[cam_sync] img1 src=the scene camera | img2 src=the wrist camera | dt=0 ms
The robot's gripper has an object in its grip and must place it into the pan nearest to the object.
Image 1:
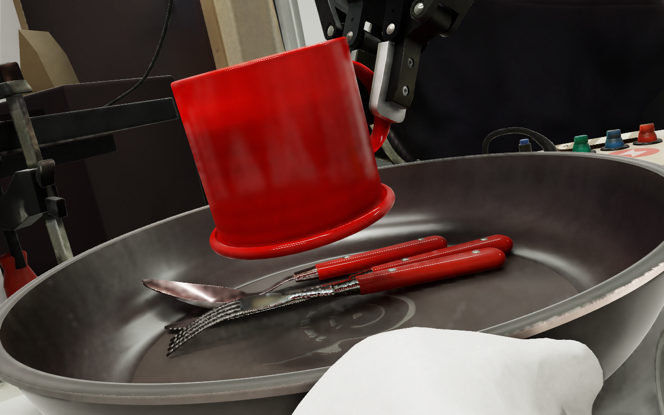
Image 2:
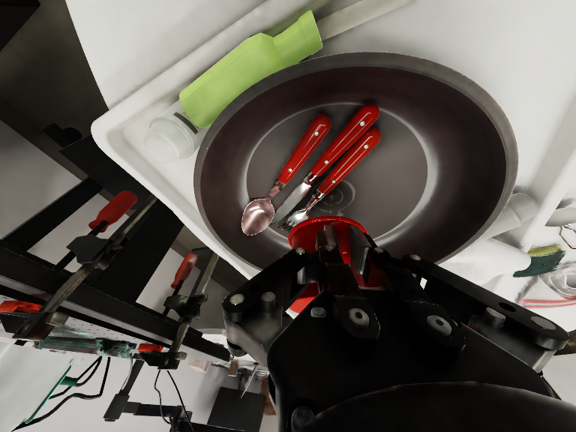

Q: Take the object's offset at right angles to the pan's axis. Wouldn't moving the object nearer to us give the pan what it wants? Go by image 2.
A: Yes
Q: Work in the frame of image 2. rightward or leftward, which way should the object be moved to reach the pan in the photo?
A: rightward
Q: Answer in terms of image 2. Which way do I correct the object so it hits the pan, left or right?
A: right
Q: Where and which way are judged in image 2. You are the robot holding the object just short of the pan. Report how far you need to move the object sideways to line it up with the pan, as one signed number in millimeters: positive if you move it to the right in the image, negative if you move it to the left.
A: +5.0 mm
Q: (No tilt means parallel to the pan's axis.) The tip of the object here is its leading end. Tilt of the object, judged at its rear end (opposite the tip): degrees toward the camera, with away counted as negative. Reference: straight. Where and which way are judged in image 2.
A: -6°
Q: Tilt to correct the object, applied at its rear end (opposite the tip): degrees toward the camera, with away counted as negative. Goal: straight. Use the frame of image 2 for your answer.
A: 6°
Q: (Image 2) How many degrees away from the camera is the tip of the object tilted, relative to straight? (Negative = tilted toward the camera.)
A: -6°
